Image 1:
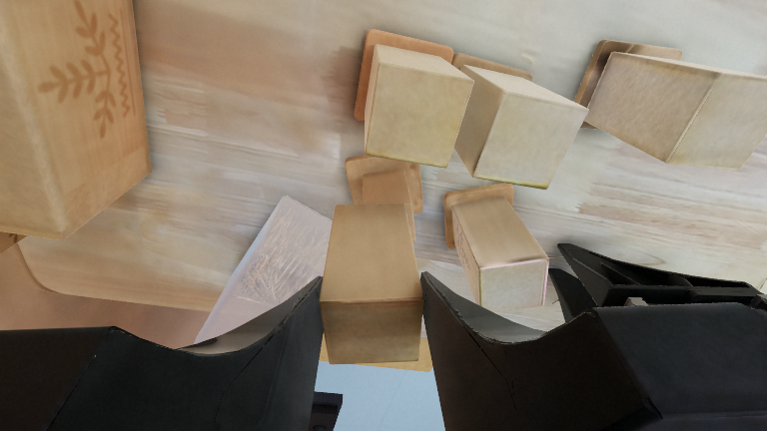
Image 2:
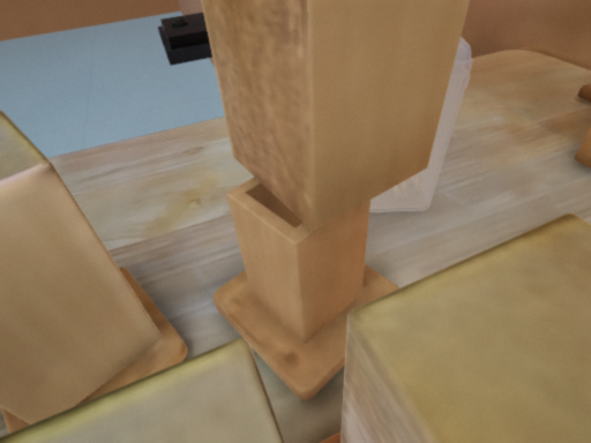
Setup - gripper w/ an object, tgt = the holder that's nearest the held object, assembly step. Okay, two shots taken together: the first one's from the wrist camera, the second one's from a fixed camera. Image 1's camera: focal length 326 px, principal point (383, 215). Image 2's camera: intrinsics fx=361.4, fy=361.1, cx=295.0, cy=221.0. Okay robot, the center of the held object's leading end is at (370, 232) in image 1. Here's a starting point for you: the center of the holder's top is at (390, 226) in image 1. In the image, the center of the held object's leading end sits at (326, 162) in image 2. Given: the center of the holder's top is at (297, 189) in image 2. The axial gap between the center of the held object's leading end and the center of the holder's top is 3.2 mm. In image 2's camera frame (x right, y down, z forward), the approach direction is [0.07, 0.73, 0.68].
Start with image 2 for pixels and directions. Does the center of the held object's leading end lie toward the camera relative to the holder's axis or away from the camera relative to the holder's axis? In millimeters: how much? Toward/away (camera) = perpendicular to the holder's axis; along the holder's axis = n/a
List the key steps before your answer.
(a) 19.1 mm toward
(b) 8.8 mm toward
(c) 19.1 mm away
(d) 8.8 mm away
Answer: Image 2: leading end at (326, 162), holder at (297, 189)
Image 1: leading end at (370, 232), holder at (390, 226)
Let g be the gap along the axis, d the offset away from image 2's camera, and s the offset to the right in image 2
s ≈ 8.9 mm
In image 2 it looks 7.7 mm out along the axis: 0.78 g + 0.62 d - 0.03 s = 7.7
In image 1 it looks -12.5 mm across the axis (right is positive): -0.66 d - 0.75 s = -12.5
Solving: g = 3.2 mm, d = 8.8 mm
=> d
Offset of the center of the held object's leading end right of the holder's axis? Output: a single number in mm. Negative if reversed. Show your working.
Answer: Leading end at (326, 162), holder at (297, 189)
Gap along the axis ≈ 3.2 mm
Pushed straight on, it lands at (326, 170)
Its miss has a component of 29.4 px right
Scale that way ≈ 3.31 px/mm
Offset = 29.4 / 3.31 = 8.9 mm
=> 8.9
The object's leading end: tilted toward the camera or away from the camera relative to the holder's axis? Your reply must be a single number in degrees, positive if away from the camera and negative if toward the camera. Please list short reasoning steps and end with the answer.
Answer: If it were straight, the object would be seen about 56° from end-on
It's seen about 55° from end-on
Its back end leans 56 - 55 = 1° toward the camera, so its leading end points away from the camera
=> 1
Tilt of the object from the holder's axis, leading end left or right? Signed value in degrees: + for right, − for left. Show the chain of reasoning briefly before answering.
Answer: Leading end at (326, 162)
30 mm back along its center line: (326, 61)
If it were straight, that would be at (325, 60)
The difference has a component of 1.6 px right
At about 4.07 px/mm, that's 1.6 / 4.07 = 0.4 mm
Its back end leans asin(0.4 / 30) = 1° that way, so its leading end points left
=> -1
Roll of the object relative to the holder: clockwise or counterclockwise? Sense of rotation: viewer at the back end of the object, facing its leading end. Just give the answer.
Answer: Clockwise
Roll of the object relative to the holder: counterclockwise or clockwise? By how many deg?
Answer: Clockwise, 8°
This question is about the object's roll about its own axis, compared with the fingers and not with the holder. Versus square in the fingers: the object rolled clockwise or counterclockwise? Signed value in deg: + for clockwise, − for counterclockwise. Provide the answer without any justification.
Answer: 1
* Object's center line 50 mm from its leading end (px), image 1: (372, 288)
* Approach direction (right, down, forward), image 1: [-0.04, -0.54, 0.84]
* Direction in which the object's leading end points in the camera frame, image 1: [-0.05, -0.52, 0.85]
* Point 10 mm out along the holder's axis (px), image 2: (295, 161)
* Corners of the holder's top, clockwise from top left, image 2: (223, 192), (300, 148), (374, 187), (294, 245)
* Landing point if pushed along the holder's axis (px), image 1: (370, 229)
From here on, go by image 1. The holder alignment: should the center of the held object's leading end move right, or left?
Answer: Right
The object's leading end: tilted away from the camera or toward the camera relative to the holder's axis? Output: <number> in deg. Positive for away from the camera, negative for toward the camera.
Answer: 1
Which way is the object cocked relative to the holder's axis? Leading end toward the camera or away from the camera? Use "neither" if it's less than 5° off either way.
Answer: neither
